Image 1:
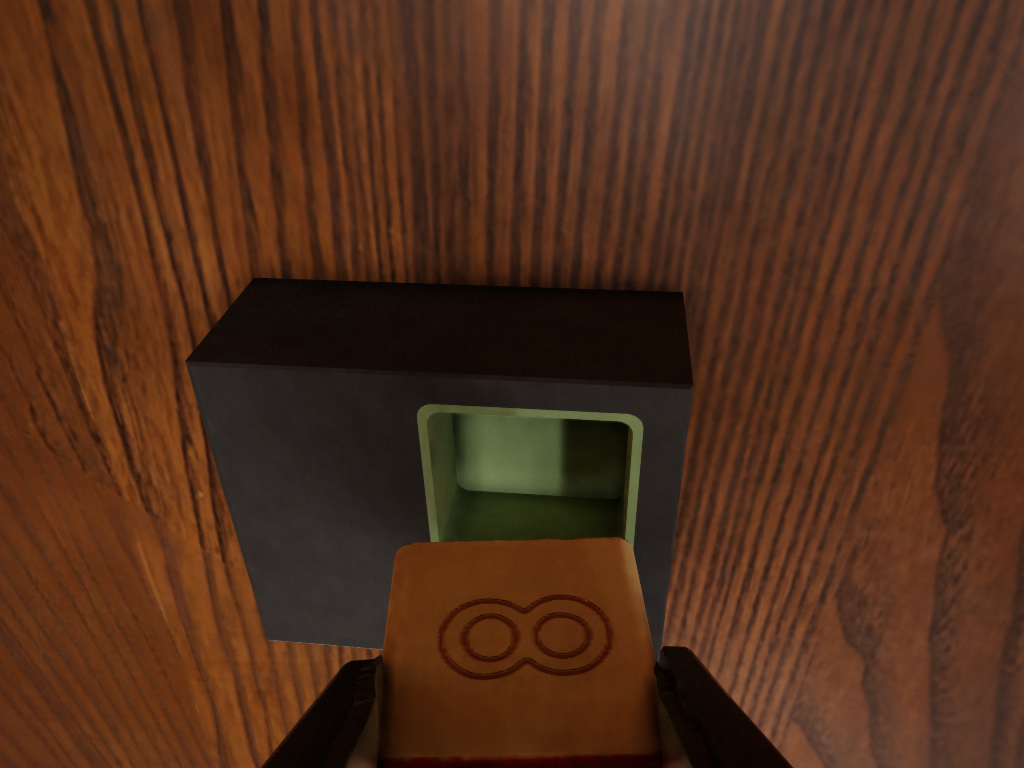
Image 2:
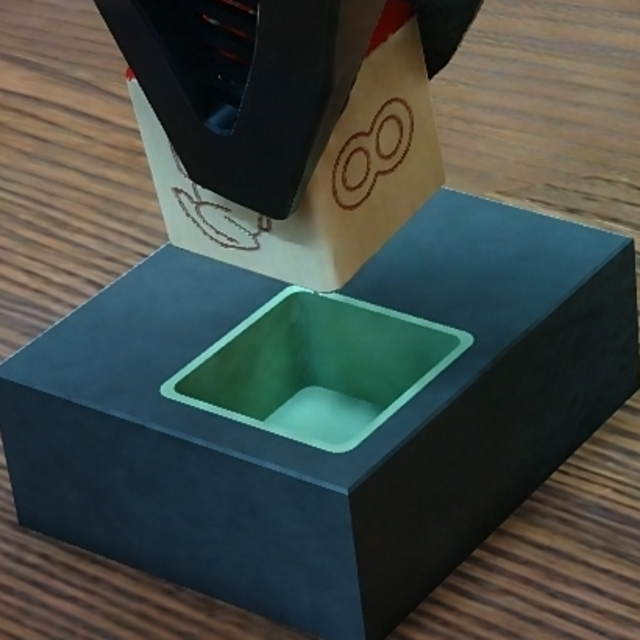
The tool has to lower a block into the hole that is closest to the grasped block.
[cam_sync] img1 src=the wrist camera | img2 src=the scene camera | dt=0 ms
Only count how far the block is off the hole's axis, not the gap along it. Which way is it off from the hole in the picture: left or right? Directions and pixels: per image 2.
Right

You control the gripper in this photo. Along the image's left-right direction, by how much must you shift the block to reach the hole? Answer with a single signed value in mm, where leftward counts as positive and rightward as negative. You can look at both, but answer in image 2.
+1 mm

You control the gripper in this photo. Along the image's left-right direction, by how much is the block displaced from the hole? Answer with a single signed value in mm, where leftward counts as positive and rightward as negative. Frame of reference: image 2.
-1 mm

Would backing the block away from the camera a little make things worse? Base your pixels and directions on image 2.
No

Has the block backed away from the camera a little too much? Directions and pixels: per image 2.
No

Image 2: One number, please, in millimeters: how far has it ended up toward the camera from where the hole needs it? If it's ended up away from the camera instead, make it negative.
+2 mm

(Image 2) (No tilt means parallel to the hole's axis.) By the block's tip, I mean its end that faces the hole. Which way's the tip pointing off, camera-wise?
Away from the camera.

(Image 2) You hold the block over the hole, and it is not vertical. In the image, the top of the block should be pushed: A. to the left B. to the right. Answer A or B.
B

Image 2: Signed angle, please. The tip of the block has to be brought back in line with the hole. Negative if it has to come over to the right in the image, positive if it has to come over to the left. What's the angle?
5°

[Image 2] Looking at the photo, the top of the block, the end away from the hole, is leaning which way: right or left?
left
